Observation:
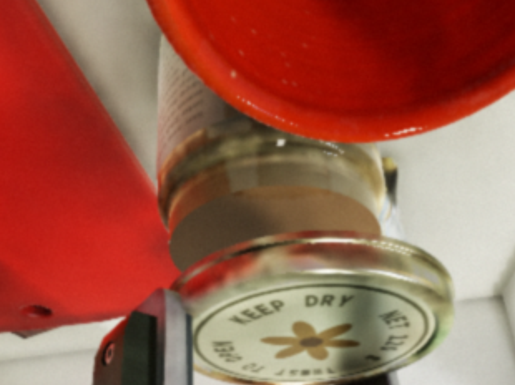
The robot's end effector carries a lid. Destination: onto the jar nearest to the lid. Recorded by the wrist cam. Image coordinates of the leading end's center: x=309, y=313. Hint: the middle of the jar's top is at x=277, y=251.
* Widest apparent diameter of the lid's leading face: 291 px
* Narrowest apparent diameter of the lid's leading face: 134 px
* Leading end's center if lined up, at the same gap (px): x=285, y=342
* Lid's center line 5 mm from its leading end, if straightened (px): x=310, y=331
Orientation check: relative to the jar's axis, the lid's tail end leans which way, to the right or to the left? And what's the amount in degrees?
Left, 1.5 degrees
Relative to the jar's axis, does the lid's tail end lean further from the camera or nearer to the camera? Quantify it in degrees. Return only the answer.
Nearer, 3.1 degrees
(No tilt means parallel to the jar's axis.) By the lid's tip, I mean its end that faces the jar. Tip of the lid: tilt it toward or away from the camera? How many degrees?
Toward, 3.1°
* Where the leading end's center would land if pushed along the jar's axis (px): x=298, y=214
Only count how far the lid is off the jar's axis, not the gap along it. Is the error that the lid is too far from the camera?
No
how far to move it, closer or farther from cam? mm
farther, 19 mm
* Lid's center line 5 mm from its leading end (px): x=310, y=330
